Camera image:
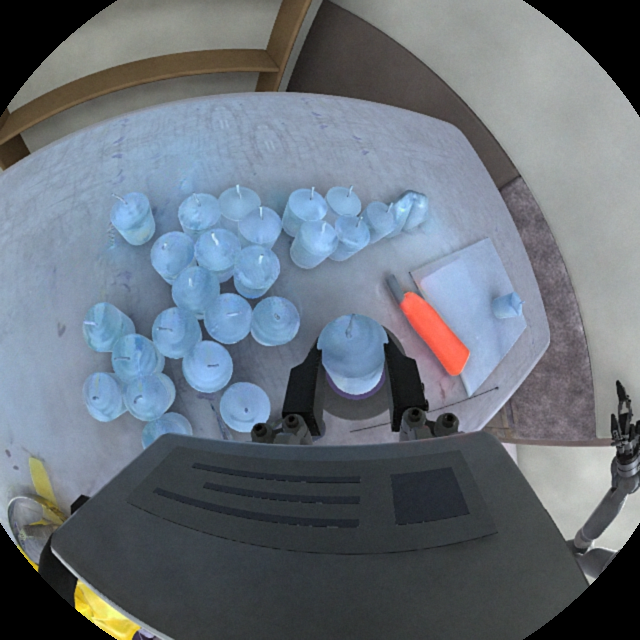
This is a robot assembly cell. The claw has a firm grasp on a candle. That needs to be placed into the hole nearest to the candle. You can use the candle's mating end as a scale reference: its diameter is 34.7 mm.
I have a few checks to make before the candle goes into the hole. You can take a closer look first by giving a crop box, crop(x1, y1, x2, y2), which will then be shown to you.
crop(300, 300, 440, 440)
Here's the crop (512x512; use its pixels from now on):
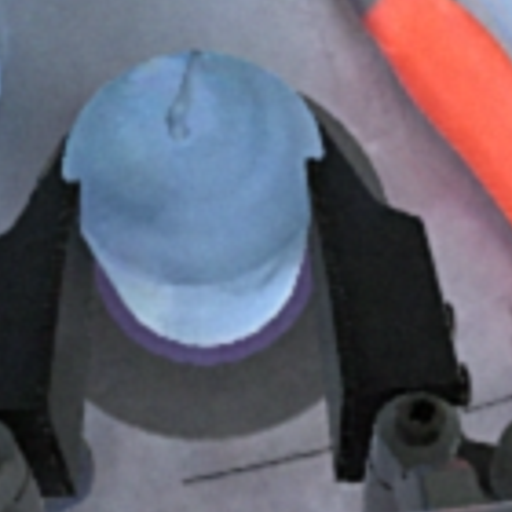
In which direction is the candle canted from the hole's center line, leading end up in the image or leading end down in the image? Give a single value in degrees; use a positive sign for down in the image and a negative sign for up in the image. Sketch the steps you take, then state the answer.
Leading end at (207, 260)
50 mm back along its center line: (186, 126)
If it were straight, that would be at (187, 214)
The difference has a component of 91.0 px up in the image
At about 7.36 px/mm, that's 91.0 / 7.36 = 12.4 mm
Its back end leans asin(12.4 / 50) = 14° that way, so its leading end points down in the image
Answer: 14
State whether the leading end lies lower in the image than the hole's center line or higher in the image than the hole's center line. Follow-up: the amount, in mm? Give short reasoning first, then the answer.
Leading end at (207, 260), hole at (205, 250)
Gap along the axis ≈ 5.7 mm
Pushed straight in, it lands at (208, 264)
Its miss has a component of 13.5 px down in the image
Scale that way ≈ 5.27 px/mm
Offset = 13.5 / 5.27 = 2.6 mm
Answer: Lower, 2.6 mm
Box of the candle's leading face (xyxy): [116, 178, 298, 348]
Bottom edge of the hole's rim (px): (207, 346)
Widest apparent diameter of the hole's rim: 191 px
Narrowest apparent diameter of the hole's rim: 186 px
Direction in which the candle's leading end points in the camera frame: [0.18, 0.54, 0.83]
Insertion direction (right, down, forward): [0.19, 0.31, 0.93]
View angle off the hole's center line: 8 deg
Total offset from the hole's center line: 2.6 mm
